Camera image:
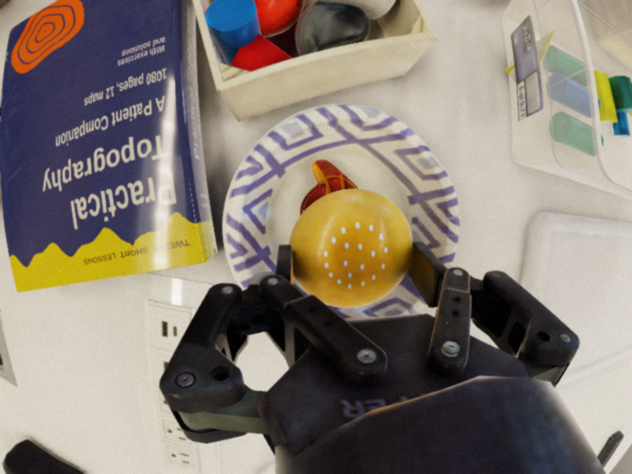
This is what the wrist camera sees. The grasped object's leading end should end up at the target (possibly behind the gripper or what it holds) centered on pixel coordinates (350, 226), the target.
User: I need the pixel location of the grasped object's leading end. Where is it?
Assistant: [351, 250]
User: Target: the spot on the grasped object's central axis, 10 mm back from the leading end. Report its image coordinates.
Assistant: [355, 257]
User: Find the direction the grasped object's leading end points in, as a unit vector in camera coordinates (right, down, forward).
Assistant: [-0.07, -0.33, 0.94]
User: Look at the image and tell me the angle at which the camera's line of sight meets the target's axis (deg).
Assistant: 11
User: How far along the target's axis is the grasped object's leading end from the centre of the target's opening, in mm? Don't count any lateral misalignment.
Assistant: Unclear from nearly end-on: roughly 2 to 21 mm. A look from the side would help.
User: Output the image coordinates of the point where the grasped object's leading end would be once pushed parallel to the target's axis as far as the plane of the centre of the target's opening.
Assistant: [349, 248]
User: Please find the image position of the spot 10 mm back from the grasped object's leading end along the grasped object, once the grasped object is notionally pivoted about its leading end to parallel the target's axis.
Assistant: [355, 253]
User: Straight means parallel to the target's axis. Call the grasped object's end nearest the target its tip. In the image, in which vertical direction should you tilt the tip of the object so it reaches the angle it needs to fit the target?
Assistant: Down
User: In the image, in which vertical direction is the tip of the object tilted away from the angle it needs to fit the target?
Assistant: Up
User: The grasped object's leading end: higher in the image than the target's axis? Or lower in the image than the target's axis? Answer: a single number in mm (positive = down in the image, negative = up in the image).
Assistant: 13
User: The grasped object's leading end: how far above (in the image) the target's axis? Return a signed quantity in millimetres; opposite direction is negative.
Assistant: -13
